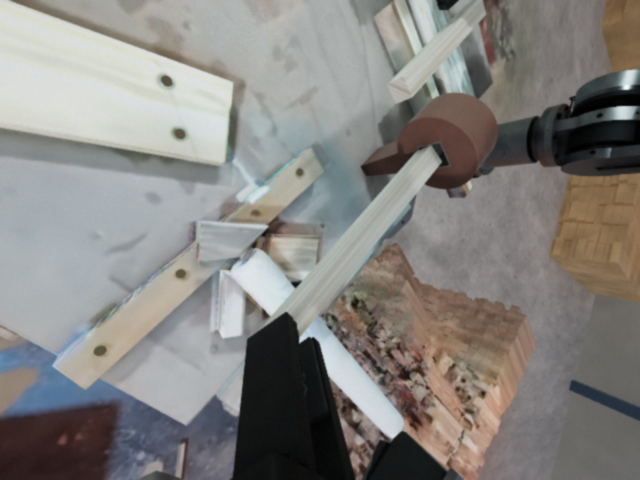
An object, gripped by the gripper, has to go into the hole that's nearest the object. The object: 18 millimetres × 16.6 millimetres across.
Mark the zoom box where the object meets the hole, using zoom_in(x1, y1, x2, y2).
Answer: zoom_in(370, 120, 470, 220)
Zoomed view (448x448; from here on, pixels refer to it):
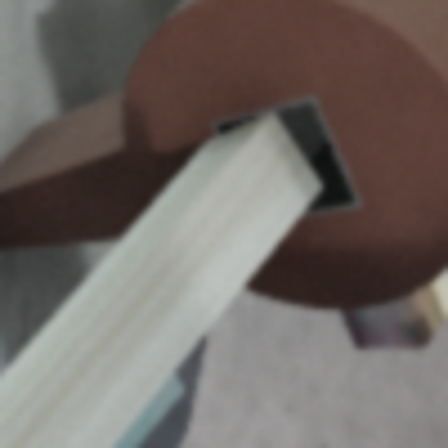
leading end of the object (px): (264, 163)
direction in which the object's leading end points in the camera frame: [0.64, -0.70, 0.33]
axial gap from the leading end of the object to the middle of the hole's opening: 0 mm
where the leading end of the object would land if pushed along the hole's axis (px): (265, 162)
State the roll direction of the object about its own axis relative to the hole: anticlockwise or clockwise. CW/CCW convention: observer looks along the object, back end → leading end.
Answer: anticlockwise
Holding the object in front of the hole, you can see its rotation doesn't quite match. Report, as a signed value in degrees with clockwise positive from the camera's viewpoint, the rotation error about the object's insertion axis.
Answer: -10 degrees
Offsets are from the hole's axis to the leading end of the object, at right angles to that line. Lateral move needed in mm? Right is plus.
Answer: 3 mm
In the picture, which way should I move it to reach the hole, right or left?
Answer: right
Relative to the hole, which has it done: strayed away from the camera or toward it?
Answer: away
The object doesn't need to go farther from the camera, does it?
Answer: No, it doesn't.
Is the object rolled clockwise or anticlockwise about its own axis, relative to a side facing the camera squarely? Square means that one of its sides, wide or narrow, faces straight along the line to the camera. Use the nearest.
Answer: clockwise
